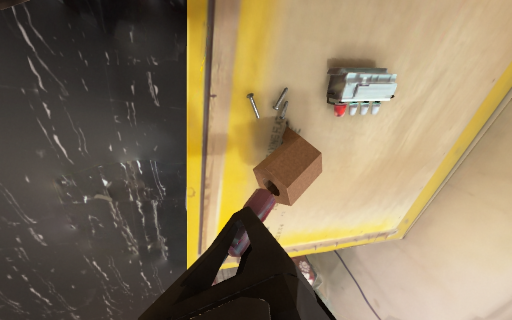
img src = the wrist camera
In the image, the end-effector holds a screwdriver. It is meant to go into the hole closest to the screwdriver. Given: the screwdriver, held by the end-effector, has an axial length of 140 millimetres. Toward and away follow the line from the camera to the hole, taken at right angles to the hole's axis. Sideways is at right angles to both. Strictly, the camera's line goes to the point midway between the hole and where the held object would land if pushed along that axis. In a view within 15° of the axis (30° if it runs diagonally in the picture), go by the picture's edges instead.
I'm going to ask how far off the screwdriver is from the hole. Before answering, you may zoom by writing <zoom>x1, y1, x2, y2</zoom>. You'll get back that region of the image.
<zoom>210, 130, 330, 250</zoom>
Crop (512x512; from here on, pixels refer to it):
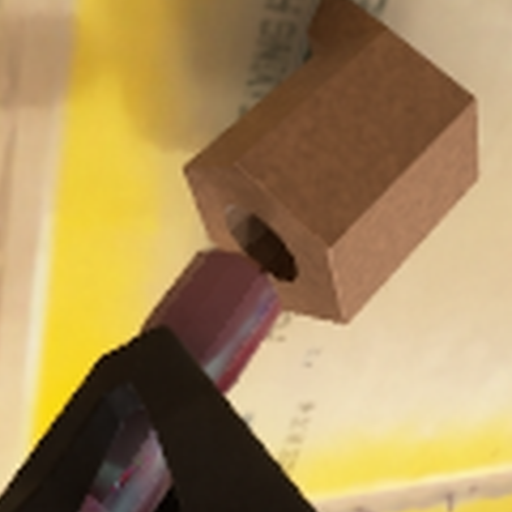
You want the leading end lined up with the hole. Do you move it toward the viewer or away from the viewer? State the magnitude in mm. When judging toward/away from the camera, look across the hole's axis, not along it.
Hard to tell from this view: probably between 4 mm away and 15 mm away. A closer look or another angle would help.
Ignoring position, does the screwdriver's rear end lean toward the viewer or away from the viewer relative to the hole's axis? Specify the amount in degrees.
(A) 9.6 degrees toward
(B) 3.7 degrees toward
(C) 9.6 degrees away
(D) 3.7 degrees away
A
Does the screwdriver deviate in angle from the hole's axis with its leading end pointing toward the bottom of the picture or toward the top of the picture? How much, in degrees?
9.0 degrees up
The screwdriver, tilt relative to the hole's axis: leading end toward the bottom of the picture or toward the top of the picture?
Up
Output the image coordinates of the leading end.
[246, 271]
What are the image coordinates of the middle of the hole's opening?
[260, 244]
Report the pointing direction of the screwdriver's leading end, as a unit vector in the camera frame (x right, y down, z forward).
[0.54, -0.61, 0.57]
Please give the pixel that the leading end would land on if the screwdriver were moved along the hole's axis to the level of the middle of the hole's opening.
[276, 242]
